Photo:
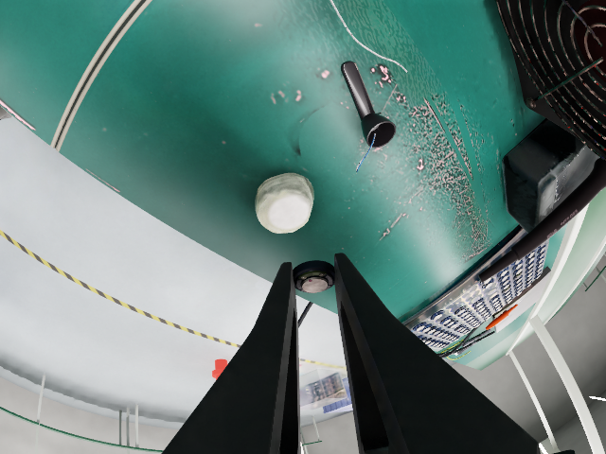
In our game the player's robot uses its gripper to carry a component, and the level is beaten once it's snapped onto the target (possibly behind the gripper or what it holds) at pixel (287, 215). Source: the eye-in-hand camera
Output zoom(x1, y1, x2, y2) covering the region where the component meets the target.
zoom(230, 170, 380, 320)
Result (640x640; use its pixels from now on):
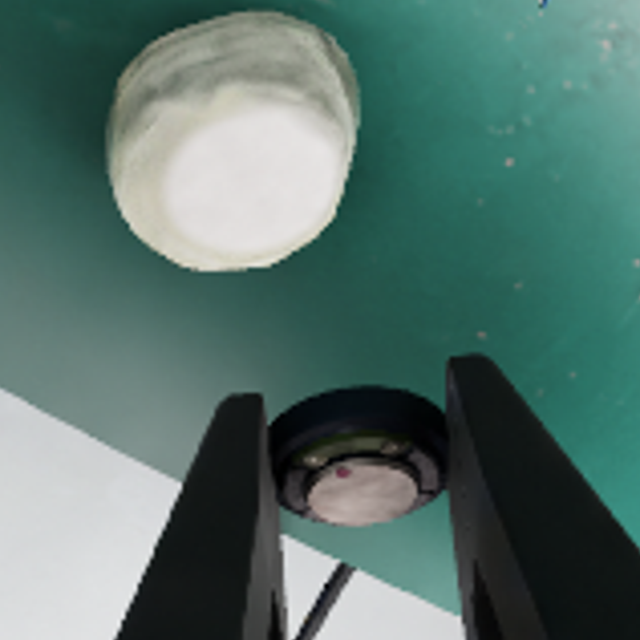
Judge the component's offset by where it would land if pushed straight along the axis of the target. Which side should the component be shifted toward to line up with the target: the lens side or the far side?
the lens side
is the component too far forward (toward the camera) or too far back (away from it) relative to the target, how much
too far back, 4.6 mm
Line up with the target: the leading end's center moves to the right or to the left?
left
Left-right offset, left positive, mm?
-3.2 mm
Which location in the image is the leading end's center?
(357, 445)
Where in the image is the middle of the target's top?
(244, 193)
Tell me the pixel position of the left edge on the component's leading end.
(262, 460)
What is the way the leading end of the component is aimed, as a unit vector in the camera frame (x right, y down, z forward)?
[-0.06, -0.70, 0.72]
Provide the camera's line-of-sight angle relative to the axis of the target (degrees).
39.8
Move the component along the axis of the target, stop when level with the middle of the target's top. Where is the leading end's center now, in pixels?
(286, 218)
